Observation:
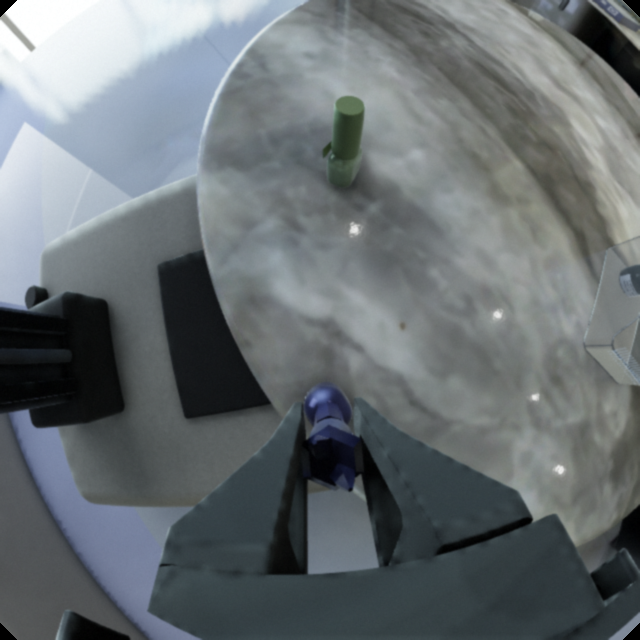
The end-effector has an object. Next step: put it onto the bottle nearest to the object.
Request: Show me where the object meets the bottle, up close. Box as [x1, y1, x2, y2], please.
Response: [270, 400, 380, 510]
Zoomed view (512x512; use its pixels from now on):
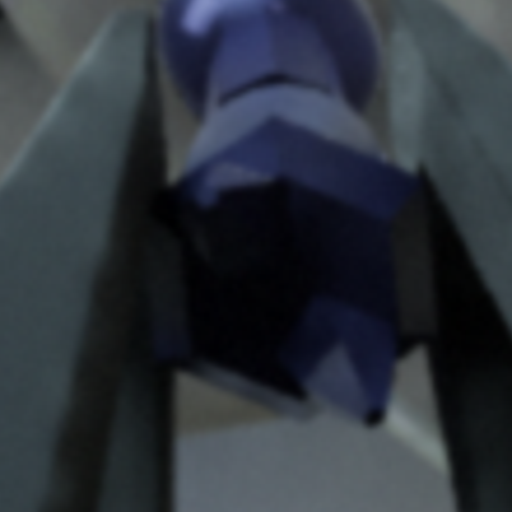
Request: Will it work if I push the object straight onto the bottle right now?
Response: No. Tilt the object's back end 10° further from the camera, pivoting on its leading end. Move the object 3.3 mm nearer to the camera. Then guide it straight on.
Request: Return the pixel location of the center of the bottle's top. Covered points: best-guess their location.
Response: (278, 144)
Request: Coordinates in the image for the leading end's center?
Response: (284, 179)
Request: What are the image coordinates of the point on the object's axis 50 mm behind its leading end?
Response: (289, 275)
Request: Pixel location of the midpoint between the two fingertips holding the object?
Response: (273, 55)
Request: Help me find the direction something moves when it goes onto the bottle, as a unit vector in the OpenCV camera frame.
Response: [0.02, 0.08, 1.00]
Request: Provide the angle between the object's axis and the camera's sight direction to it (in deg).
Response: 8°
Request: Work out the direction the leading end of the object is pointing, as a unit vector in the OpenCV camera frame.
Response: [0.03, 0.25, 0.97]
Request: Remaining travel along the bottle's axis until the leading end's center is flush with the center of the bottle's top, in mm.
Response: 2.2 mm
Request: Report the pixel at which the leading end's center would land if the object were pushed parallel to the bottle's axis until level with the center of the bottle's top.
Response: (284, 173)
